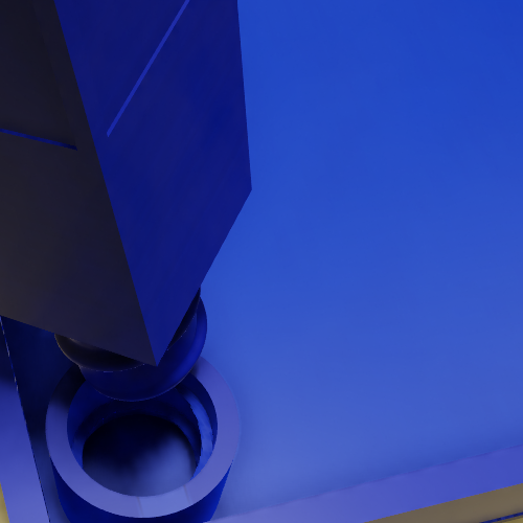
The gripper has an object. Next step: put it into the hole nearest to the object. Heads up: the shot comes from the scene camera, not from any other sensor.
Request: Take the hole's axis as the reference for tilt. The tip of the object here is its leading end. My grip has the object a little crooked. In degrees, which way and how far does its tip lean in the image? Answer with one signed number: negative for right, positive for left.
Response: -10.9°
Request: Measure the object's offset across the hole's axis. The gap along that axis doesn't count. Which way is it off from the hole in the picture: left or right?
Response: Left
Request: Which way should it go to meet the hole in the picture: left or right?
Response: Right
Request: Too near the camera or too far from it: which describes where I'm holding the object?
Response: Too far from it.
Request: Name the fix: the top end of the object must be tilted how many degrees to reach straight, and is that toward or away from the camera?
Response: 5.6 degrees toward the camera
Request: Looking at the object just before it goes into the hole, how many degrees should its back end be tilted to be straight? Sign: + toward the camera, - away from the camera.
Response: +5.6°
